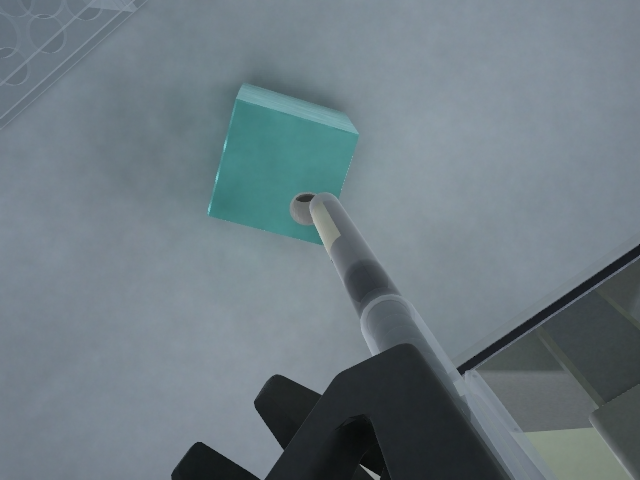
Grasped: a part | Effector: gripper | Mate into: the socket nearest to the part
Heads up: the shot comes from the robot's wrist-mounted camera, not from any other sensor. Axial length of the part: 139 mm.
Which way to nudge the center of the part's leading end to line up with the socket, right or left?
left

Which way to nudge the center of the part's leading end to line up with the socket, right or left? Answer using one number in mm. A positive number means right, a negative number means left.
-5
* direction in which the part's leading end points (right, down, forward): [-0.15, -0.33, 0.93]
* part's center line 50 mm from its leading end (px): (355, 261)
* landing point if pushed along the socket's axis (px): (320, 193)
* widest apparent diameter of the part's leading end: 28 px
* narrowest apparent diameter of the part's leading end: 26 px
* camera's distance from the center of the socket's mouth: 19.9 cm
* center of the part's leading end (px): (323, 204)

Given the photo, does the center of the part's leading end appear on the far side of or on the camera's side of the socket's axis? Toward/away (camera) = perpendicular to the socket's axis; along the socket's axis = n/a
camera's side

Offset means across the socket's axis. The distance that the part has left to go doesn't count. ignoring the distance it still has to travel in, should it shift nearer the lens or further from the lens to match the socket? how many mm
further from the lens, 4 mm
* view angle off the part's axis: 18°
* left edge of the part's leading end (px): (309, 207)

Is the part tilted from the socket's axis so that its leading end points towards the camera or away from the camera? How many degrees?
away, 1°

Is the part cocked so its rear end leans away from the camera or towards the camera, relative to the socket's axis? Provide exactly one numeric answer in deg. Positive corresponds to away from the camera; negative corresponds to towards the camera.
-1
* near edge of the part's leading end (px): (320, 191)
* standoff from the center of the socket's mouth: 12 mm
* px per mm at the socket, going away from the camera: 2.8
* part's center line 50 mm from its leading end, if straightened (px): (338, 269)

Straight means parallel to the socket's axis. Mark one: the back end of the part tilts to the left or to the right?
right

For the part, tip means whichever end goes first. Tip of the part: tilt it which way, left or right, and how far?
5° to the right
